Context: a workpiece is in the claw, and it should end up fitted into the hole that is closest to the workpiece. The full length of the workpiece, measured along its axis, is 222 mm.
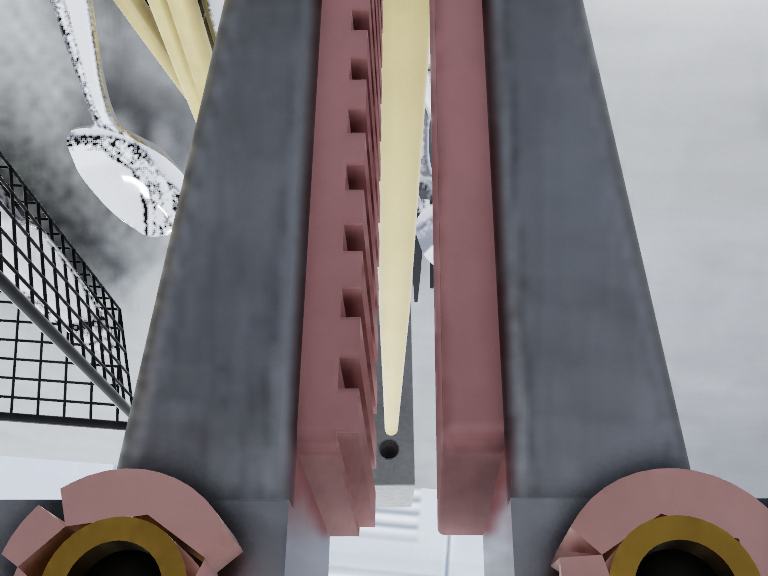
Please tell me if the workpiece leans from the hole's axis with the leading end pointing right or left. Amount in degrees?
0°

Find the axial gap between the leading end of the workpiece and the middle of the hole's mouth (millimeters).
13 mm

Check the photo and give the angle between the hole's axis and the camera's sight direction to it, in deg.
15°

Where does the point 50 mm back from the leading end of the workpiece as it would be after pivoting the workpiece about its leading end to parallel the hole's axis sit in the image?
(394, 373)

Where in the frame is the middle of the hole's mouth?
(389, 449)

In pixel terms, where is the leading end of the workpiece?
(391, 429)

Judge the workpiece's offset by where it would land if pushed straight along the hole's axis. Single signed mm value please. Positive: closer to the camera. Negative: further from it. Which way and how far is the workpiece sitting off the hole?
-2

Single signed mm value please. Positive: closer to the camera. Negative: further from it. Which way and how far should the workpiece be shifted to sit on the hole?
2

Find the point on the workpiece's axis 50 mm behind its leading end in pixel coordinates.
(392, 385)

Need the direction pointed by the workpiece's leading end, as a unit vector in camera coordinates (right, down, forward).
[0.00, 0.37, 0.93]

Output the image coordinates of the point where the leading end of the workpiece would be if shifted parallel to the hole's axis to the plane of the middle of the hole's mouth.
(390, 441)

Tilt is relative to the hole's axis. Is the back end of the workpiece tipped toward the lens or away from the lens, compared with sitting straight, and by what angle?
Toward the lens, 4°

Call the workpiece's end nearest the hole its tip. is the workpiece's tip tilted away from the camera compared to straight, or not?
yes

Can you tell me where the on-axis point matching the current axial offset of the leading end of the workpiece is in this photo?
(389, 437)
